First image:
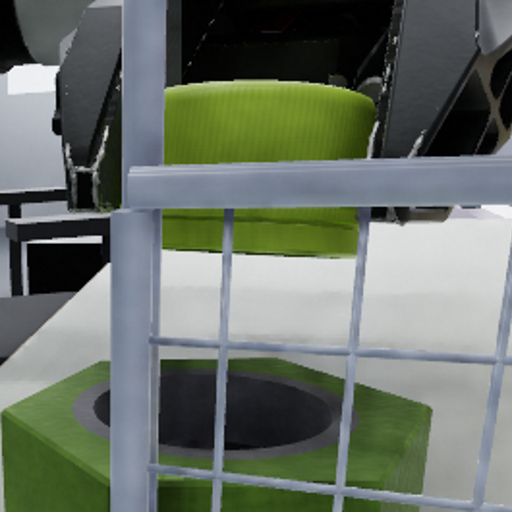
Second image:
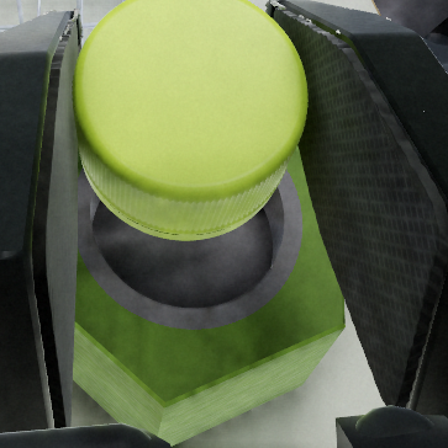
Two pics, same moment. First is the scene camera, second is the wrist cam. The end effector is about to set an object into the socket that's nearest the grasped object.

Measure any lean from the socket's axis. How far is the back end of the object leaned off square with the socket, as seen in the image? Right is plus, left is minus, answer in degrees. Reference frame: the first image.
4°

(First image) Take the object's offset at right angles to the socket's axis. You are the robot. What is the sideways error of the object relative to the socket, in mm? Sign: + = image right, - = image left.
+2.3 mm

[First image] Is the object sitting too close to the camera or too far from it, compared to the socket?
Too close

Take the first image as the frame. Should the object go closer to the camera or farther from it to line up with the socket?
Farther

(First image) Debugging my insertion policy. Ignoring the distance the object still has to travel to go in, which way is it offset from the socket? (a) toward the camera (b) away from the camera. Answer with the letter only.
a

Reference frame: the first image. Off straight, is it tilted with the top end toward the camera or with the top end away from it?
Top away

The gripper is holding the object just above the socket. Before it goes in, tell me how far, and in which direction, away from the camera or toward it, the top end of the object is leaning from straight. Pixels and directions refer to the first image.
9 degrees, away from the camera
